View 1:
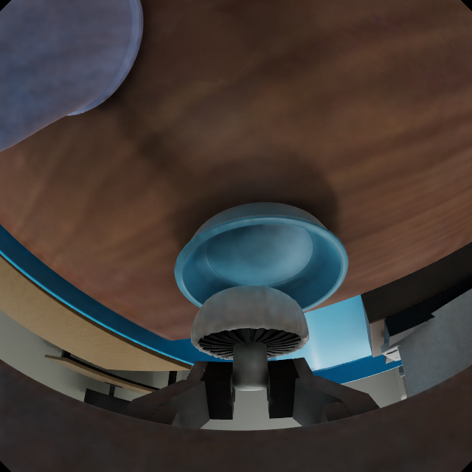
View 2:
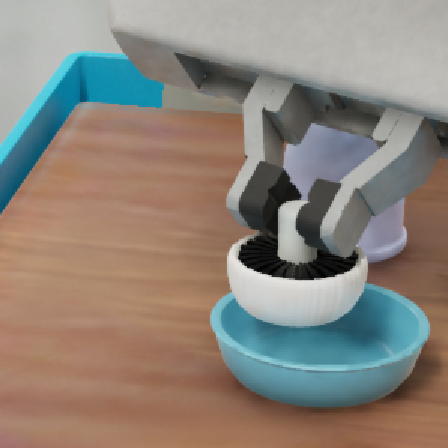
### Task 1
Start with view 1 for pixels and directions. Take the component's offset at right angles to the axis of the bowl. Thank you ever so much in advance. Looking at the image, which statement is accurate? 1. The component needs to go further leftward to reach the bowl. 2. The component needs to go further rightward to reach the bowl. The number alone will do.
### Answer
2
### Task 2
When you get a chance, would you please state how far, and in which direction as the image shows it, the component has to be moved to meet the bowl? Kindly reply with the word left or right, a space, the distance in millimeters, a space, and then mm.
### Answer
right 5.9 mm
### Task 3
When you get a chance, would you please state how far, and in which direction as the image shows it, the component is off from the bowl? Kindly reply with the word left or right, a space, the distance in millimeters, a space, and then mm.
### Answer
left 5.9 mm
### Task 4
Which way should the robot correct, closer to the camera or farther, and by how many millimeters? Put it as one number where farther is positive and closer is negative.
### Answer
-6.8 mm
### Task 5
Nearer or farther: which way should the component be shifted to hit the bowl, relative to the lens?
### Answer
Nearer
